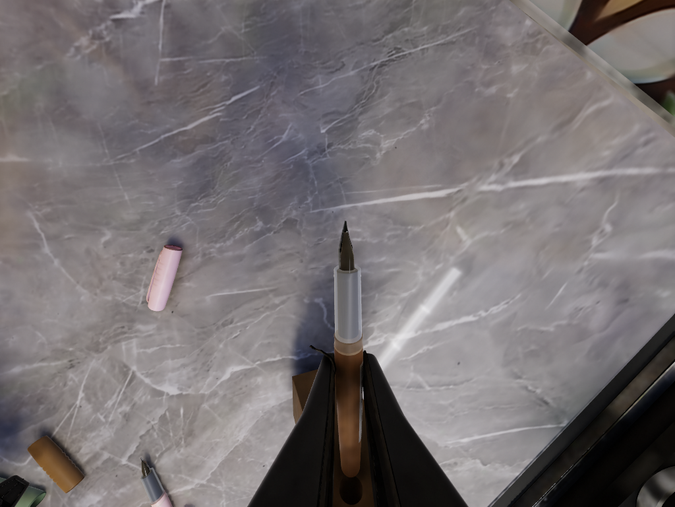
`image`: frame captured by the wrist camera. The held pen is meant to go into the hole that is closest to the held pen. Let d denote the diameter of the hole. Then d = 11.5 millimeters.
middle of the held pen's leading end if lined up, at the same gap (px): (350, 484)
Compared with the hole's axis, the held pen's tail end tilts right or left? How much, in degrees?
left, 1°
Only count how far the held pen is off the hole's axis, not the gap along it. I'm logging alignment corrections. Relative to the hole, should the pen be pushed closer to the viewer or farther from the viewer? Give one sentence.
It should be pushed closer to the viewer.
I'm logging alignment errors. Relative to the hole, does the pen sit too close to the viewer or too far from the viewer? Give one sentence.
It sits too far from the viewer.
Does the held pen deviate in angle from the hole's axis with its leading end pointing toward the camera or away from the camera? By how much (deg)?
away, 11°
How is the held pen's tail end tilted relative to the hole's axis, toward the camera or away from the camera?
toward
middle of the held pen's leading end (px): (350, 467)
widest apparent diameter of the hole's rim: 30 px
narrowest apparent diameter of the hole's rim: 24 px
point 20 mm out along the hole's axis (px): (351, 451)
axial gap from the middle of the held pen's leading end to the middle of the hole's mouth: 3 mm
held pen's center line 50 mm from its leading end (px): (349, 393)
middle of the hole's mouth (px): (350, 489)
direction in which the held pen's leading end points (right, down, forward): [0.03, 0.96, 0.28]
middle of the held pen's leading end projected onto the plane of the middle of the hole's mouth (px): (350, 471)
